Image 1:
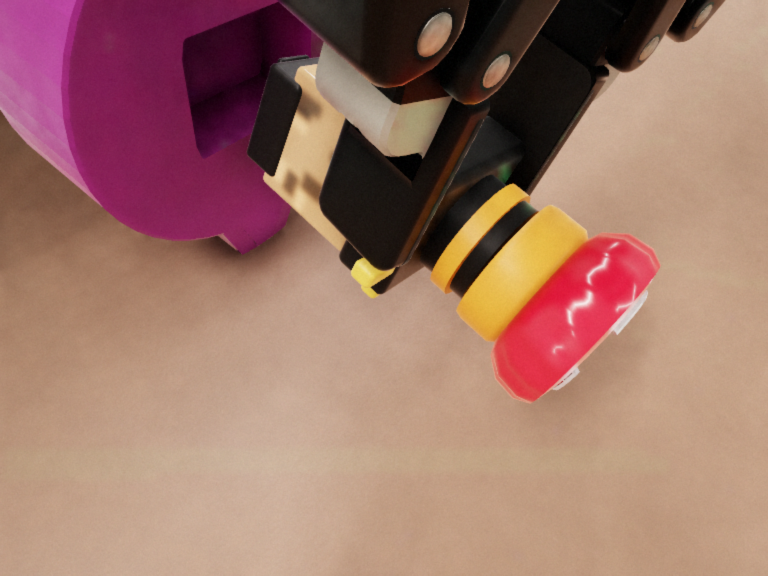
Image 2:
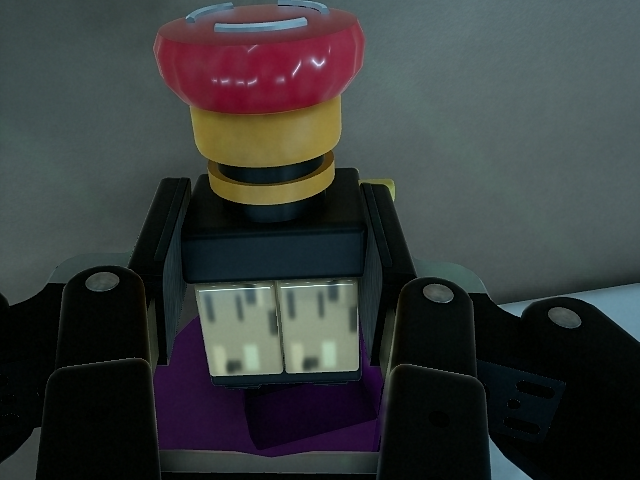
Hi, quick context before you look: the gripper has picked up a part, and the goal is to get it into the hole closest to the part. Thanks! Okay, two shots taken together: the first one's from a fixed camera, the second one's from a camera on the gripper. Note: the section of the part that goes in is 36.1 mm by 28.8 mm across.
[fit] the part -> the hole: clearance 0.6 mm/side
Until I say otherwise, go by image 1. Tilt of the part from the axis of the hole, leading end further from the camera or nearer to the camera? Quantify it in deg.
4 degrees nearer

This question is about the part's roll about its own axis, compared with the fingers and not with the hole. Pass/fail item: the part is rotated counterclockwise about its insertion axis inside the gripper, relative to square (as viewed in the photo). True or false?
False

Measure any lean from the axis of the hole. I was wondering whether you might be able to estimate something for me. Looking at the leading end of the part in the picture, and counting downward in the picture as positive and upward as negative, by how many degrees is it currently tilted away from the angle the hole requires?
-8°

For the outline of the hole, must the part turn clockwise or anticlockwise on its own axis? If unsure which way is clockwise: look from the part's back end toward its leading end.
anticlockwise

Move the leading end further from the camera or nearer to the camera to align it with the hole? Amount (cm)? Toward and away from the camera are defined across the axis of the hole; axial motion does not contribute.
0.43 cm nearer

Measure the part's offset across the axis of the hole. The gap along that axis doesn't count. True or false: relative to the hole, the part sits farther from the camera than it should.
True

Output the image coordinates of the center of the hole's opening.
(254, 76)

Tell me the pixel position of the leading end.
(309, 95)

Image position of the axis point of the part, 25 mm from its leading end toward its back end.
(387, 161)

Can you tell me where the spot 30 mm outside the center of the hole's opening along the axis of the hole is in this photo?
(350, 136)

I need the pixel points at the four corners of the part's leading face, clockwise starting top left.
(266, 57), (373, 43), (341, 123), (240, 151)

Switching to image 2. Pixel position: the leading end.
(288, 356)

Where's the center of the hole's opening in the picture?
(310, 385)

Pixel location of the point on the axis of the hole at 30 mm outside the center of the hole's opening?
(304, 307)

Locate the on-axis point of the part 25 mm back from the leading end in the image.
(281, 275)

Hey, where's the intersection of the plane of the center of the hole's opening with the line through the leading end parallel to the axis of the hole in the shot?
(292, 388)

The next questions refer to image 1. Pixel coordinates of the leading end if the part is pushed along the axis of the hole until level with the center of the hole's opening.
(271, 71)

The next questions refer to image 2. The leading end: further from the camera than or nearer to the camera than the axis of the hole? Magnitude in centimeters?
0.00 cm

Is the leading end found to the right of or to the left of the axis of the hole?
left

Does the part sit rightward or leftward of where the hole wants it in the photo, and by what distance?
Leftward, 5.1 mm
